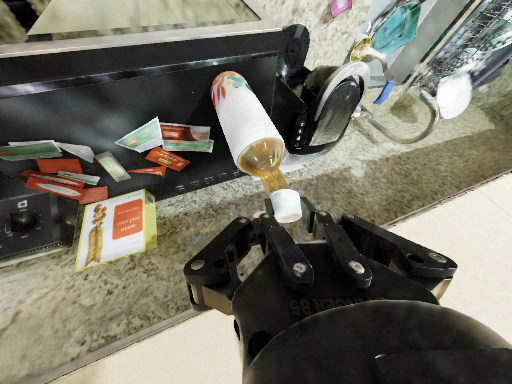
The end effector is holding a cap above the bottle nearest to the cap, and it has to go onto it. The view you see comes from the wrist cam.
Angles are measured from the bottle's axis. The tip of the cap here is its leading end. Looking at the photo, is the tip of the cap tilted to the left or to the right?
To the right.
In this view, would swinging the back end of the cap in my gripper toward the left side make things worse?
Yes
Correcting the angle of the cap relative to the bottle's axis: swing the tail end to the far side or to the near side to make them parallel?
far side
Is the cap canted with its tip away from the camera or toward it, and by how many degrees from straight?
Tip away from the camera, 11°
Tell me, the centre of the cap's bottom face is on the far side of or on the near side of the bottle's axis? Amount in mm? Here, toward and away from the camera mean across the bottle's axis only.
Unclear from this view: somewhere between 1.0 mm to the near side and 11.0 mm to the far side. I'd look again from closer, or from another side.
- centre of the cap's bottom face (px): [284, 196]
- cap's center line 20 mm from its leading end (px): [285, 213]
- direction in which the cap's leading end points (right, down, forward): [0.02, -0.85, 0.52]
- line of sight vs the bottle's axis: 67 degrees
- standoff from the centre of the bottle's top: 8.7 mm
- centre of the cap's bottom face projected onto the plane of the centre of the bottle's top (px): [280, 190]
